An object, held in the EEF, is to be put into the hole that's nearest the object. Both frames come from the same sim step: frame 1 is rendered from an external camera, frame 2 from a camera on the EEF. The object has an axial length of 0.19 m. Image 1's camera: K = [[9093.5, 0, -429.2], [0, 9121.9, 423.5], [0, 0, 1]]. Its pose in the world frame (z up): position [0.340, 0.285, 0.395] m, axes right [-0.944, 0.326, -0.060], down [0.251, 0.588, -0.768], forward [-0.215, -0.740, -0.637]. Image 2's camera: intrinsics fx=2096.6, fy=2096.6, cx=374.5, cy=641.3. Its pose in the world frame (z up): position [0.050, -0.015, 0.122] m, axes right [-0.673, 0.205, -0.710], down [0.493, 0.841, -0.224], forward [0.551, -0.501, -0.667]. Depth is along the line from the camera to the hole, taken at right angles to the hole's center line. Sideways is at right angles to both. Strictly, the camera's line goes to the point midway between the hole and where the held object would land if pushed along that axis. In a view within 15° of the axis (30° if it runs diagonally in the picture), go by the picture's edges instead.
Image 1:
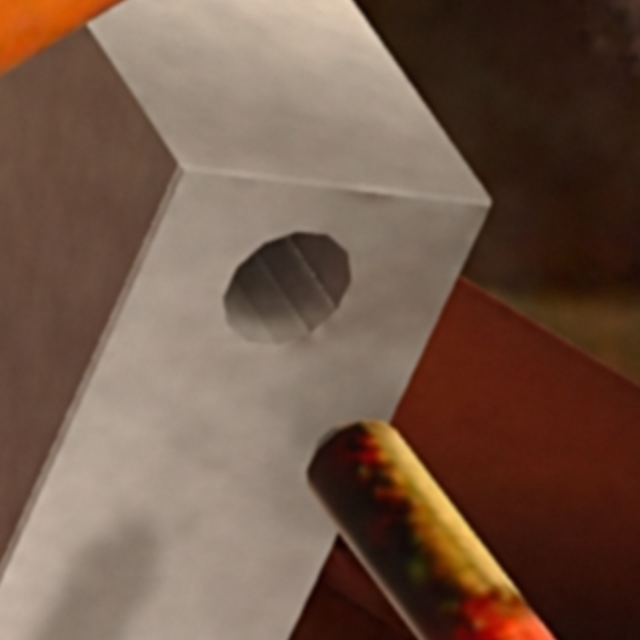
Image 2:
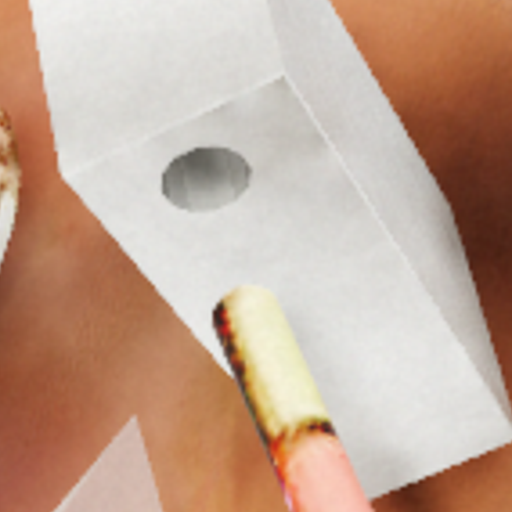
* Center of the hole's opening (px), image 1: (287, 288)
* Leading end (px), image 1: (341, 446)
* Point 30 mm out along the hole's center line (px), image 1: (461, 551)
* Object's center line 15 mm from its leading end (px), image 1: (450, 590)
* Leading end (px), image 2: (239, 301)
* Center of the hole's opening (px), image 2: (205, 179)
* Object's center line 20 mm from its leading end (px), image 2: (305, 451)
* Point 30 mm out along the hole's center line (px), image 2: (257, 409)
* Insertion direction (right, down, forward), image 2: [-0.21, -0.84, 0.50]
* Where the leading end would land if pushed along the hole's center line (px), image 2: (216, 200)
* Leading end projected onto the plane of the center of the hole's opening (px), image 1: (263, 328)
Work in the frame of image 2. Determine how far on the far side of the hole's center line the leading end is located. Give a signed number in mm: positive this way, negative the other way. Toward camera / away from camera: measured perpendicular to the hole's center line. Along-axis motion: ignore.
3.4
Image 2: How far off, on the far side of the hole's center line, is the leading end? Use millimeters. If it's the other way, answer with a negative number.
3.4
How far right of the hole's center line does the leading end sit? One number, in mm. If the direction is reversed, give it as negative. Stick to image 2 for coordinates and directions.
0.6
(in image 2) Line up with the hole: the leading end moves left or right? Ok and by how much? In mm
Left, 0.6 mm
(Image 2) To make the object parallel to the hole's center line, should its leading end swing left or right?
Right
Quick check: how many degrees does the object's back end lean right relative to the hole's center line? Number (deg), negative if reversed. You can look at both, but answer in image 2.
8.5
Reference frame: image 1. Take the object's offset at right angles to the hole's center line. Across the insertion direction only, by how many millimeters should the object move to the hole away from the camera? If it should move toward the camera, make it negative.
-1.9 mm
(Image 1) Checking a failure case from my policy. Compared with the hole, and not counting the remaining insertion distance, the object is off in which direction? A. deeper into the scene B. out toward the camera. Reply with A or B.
A
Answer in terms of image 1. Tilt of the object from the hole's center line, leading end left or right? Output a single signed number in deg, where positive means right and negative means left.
-3.0
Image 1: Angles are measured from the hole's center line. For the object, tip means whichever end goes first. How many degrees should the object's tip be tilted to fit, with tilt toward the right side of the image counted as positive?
3.0°
